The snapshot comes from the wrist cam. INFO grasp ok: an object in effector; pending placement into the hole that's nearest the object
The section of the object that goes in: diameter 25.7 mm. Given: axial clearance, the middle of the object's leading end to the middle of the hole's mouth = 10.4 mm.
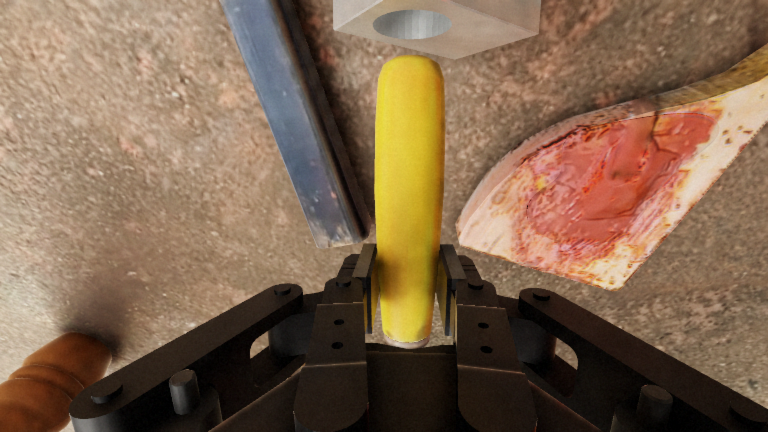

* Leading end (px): x=411, y=57
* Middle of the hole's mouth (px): x=411, y=26
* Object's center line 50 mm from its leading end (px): x=409, y=190
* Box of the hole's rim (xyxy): [372, 9, 451, 39]
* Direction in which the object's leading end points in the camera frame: [0.00, -0.98, -0.21]
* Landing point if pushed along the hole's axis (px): x=412, y=28
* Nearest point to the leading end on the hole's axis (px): x=411, y=56

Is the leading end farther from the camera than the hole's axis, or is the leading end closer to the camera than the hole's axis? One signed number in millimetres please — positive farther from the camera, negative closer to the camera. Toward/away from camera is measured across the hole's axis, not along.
2

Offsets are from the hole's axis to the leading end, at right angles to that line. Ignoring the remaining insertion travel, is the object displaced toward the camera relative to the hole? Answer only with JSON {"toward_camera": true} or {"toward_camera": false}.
{"toward_camera": false}

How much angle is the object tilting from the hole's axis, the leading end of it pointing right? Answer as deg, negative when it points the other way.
0

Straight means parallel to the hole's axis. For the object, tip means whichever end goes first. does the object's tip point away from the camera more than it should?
no

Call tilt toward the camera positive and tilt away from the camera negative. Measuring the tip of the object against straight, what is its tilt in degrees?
+3°
